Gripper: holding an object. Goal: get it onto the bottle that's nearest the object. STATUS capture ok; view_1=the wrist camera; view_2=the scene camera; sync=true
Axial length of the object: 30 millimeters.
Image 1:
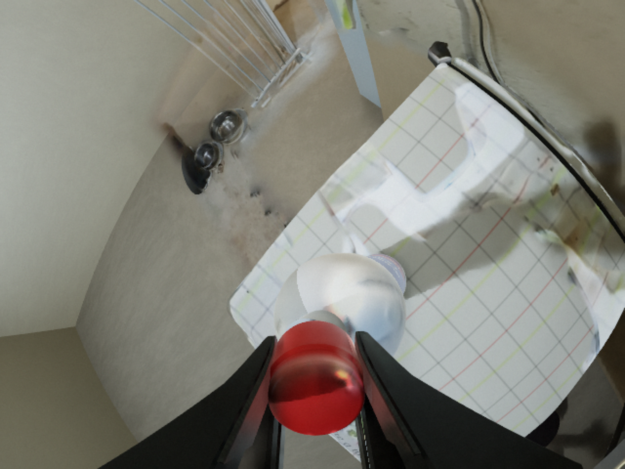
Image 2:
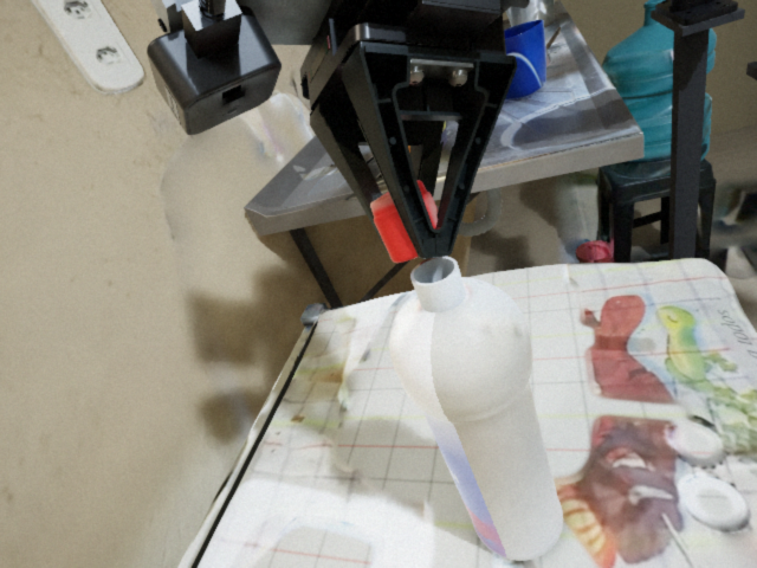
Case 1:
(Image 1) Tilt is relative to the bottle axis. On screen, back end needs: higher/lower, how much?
Higher, 4°
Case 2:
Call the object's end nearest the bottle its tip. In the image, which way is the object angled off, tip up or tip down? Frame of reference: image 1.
Tip up
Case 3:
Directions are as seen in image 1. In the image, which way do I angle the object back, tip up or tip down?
Tip down
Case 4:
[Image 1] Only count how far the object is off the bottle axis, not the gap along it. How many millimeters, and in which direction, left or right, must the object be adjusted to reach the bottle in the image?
5.8 mm, left
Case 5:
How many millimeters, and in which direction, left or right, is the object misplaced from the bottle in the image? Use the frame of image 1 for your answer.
5.8 mm, right
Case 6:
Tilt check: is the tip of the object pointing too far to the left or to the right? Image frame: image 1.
left
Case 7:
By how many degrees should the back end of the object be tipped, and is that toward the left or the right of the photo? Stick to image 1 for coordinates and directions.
20°, toward the left.
